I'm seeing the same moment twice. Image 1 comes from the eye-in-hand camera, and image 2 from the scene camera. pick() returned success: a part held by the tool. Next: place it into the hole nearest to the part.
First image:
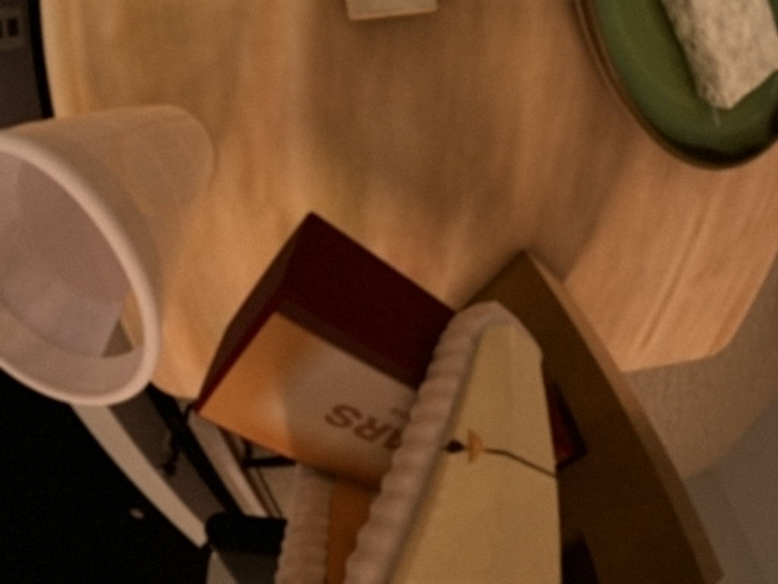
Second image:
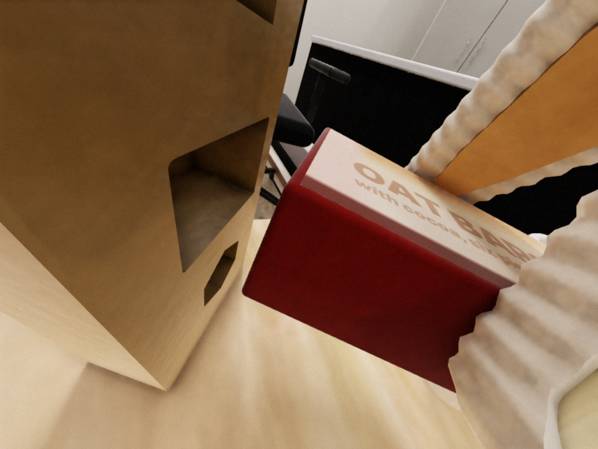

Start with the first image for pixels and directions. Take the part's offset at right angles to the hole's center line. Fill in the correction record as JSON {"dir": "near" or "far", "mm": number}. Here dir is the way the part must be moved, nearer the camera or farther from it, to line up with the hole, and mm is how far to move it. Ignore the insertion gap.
{"dir": "far", "mm": 8.5}
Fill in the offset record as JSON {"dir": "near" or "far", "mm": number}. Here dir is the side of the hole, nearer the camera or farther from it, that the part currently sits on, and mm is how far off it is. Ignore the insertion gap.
{"dir": "near", "mm": 8.5}
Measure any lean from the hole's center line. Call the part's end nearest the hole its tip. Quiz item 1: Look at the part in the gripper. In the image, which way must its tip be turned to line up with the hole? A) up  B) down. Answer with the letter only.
A
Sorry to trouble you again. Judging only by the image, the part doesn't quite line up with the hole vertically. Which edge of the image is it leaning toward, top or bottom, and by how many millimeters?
Bottom, 2.6 mm
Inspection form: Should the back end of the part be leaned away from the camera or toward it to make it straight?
The back end should be leaned 2° toward the camera.
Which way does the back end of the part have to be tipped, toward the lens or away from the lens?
Toward the lens
